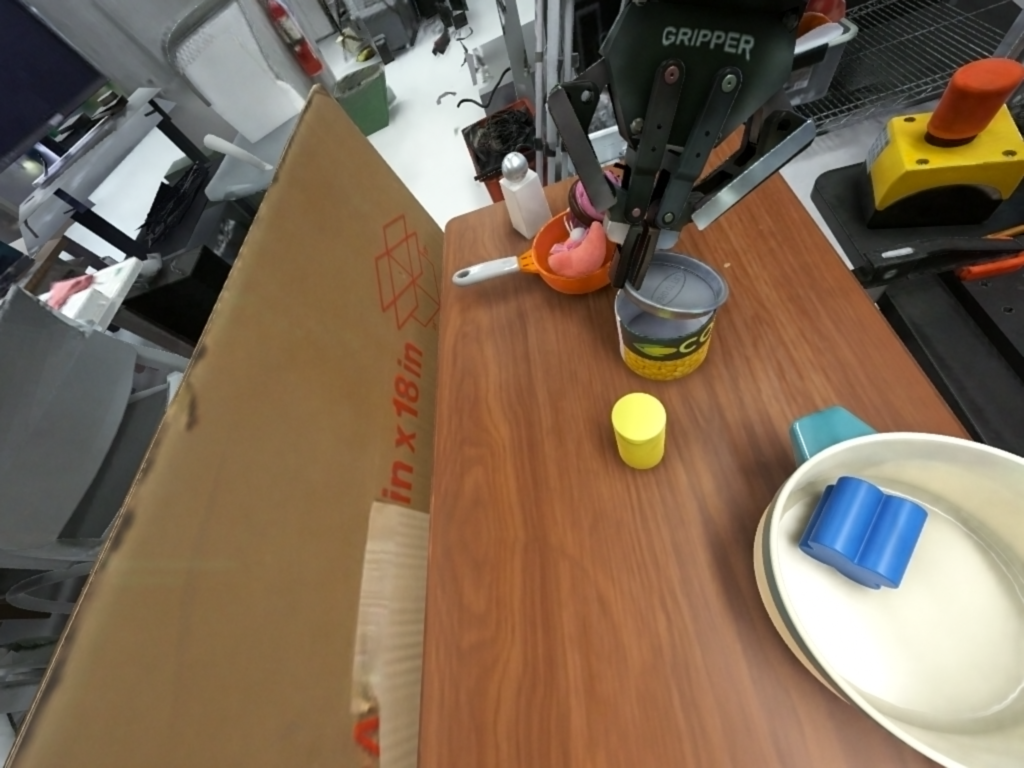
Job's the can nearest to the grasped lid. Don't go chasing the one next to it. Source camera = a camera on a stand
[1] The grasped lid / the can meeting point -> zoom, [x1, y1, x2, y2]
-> [560, 230, 750, 420]
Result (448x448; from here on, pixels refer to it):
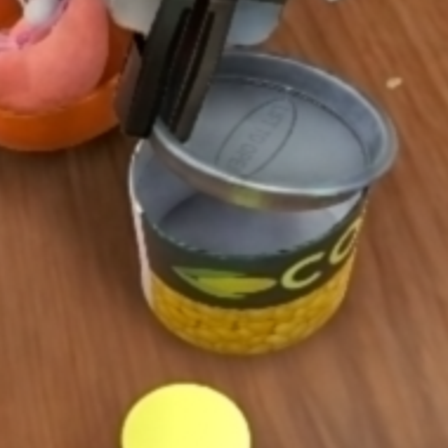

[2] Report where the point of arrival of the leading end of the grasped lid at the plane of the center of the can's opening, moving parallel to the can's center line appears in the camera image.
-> [254, 172]

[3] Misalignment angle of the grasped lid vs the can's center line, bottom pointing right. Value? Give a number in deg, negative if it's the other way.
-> -16.3

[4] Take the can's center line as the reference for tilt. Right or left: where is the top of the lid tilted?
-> right

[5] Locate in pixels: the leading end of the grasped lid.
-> [255, 143]

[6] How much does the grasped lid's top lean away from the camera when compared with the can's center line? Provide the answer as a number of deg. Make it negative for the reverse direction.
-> 16.9

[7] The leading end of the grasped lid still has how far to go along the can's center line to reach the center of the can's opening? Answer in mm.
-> 12 mm

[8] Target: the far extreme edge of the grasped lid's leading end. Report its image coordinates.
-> [248, 86]

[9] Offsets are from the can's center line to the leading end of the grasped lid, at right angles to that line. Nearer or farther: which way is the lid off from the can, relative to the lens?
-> Nearer

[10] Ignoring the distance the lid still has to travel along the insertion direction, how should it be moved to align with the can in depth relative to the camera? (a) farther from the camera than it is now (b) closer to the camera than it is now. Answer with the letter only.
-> a

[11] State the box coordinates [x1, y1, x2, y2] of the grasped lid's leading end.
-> [144, 84, 371, 212]

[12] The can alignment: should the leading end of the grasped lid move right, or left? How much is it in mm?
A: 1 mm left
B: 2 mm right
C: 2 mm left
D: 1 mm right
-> C

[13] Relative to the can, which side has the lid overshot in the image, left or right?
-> Right

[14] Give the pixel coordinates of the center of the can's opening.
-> [246, 165]

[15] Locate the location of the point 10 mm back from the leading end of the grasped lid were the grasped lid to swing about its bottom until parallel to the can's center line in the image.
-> [256, 118]

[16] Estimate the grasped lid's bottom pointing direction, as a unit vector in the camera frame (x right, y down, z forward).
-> [-0.03, 0.67, 0.74]

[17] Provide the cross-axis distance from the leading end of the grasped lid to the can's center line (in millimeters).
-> 3 mm
